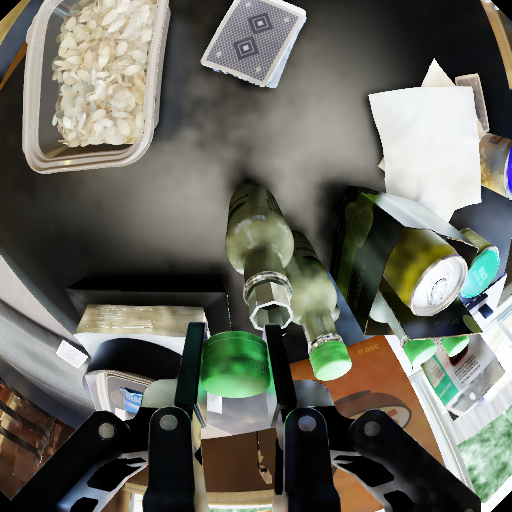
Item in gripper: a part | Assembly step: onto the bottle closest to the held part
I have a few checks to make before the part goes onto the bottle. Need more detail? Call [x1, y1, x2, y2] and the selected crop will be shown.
[110, 240, 310, 440]
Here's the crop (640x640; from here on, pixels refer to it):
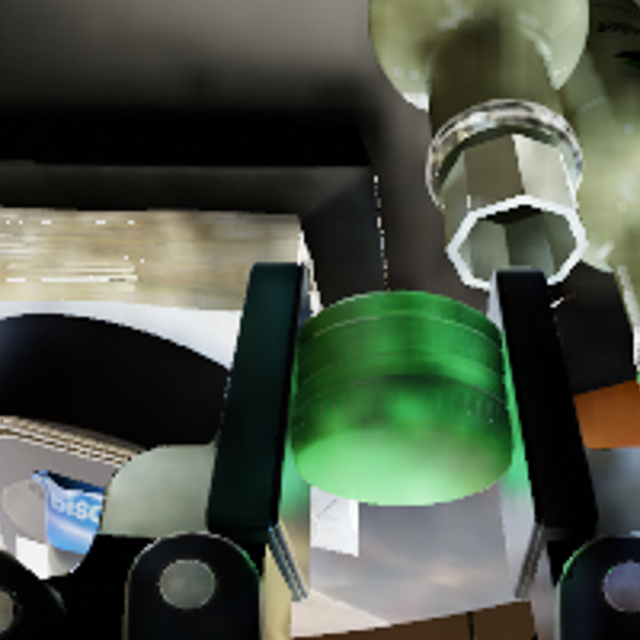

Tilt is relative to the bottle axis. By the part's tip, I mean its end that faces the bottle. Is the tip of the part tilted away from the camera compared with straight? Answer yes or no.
no

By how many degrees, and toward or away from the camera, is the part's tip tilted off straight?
5.1 degrees, toward the camera.
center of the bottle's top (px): (518, 248)

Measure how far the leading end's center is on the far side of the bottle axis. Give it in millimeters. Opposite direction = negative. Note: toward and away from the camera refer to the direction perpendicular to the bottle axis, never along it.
-4
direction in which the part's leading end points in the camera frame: [-0.06, -0.59, 0.81]

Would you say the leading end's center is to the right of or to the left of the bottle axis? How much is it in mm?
left, 17 mm
